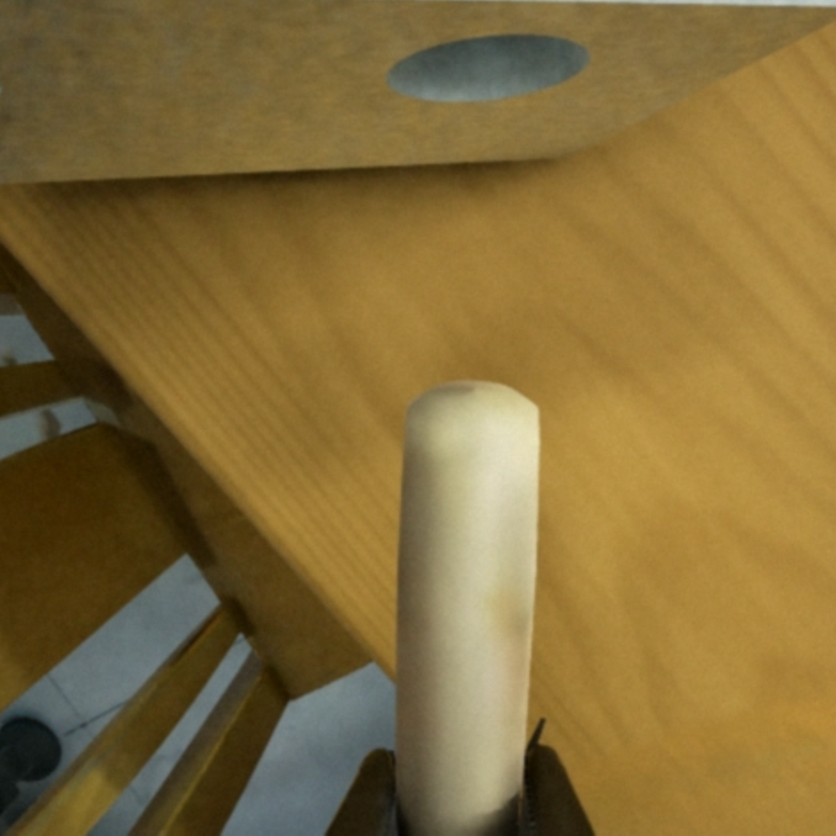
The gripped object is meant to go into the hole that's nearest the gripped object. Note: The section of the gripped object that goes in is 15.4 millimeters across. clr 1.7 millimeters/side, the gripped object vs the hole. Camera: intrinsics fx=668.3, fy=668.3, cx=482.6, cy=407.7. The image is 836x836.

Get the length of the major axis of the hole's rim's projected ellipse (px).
205

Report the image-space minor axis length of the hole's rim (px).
63

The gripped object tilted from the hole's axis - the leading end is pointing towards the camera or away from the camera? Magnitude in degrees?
9 deg towards

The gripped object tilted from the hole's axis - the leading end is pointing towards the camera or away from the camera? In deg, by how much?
9 deg towards

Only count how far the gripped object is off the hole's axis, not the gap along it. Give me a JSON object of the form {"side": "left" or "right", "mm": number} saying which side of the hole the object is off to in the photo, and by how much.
{"side": "left", "mm": 4}

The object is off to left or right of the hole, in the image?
Left

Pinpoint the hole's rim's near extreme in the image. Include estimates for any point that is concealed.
(488, 35)

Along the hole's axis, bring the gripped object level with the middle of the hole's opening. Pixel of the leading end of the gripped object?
(442, 77)

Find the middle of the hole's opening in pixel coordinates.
(487, 72)

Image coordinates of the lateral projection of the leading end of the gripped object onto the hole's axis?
(514, 386)

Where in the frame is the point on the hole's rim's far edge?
(487, 100)

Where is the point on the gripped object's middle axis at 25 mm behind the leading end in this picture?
(465, 599)

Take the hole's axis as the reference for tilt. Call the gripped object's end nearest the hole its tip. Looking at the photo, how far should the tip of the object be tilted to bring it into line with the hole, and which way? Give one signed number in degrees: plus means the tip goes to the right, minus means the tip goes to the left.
-8°

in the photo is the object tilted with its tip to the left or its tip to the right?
right
